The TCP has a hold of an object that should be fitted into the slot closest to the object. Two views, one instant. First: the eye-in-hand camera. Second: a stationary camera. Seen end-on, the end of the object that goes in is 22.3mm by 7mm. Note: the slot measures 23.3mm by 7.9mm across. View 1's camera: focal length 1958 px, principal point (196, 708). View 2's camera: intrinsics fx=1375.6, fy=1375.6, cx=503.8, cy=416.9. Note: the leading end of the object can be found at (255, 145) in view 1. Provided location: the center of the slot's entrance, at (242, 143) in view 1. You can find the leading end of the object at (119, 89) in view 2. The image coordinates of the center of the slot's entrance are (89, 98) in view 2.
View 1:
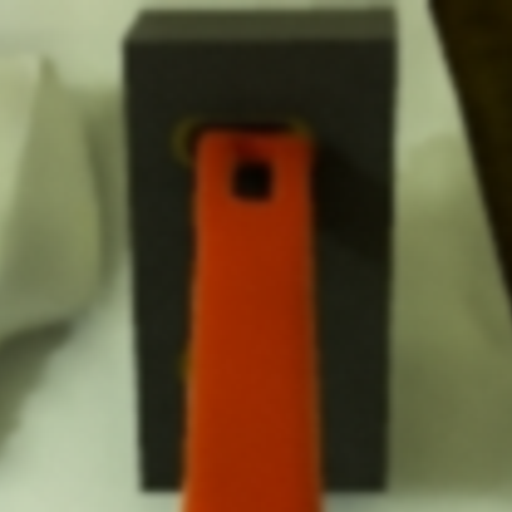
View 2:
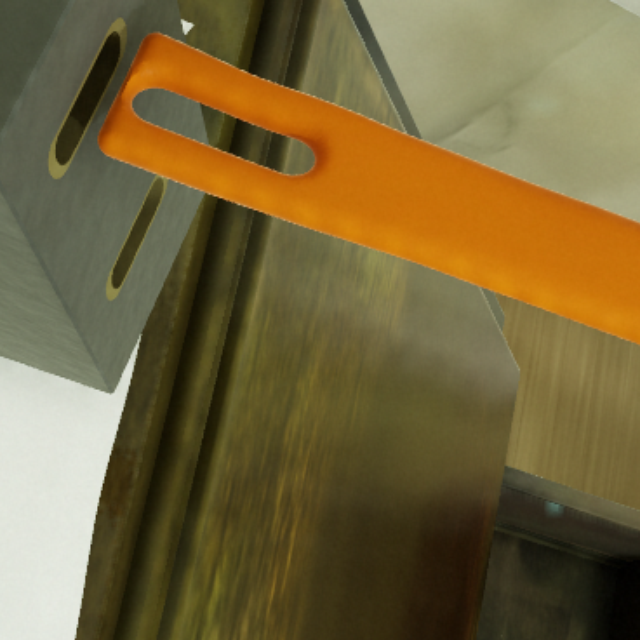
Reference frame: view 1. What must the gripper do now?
Swing the object's rear end 2.7° left and 10.0° up in the image, pivoting on its leading end. Roll it 4.1° counterclockwise, as seen from its rear end. Move the object 3 mm left and 1 mm down in the image. Then slide it straight in.
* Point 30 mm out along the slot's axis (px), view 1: (233, 181)
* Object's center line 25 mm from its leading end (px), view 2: (275, 149)
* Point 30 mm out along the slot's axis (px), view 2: (274, 161)
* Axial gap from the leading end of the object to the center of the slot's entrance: 4 mm
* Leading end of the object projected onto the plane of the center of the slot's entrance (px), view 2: (95, 81)
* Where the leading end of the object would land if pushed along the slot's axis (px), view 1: (256, 140)
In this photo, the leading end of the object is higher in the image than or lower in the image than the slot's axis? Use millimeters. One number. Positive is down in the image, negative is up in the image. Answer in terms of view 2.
-3
